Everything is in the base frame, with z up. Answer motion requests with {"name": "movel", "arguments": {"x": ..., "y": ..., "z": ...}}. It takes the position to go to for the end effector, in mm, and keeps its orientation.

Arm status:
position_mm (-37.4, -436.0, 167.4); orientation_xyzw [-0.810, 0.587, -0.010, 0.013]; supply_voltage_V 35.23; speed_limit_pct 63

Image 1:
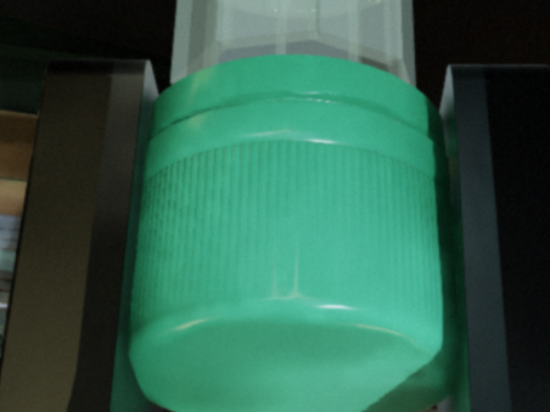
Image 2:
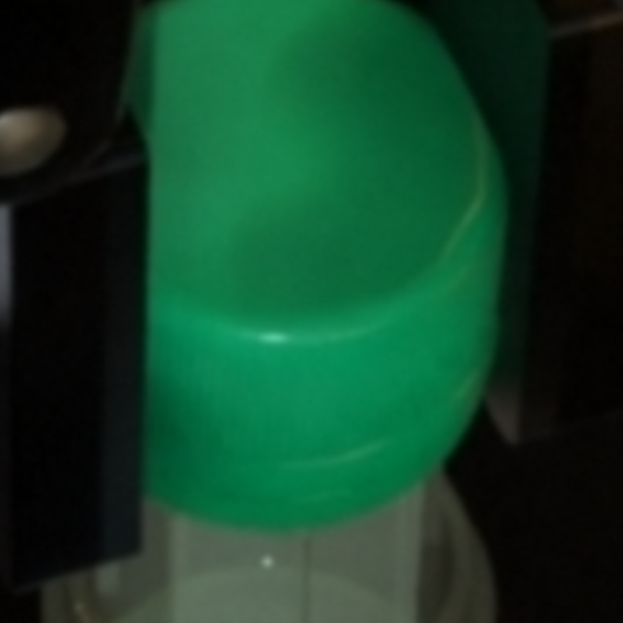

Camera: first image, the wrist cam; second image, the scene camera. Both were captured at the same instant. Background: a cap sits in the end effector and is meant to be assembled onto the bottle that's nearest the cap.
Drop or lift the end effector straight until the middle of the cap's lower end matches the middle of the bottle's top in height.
{"name": "movel", "arguments": {"x": -37.4, "y": -436.0, "z": 163.4}}
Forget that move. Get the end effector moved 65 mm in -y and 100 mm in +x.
{"name": "movel", "arguments": {"x": 62.6, "y": -501.0, "z": 167.4}}
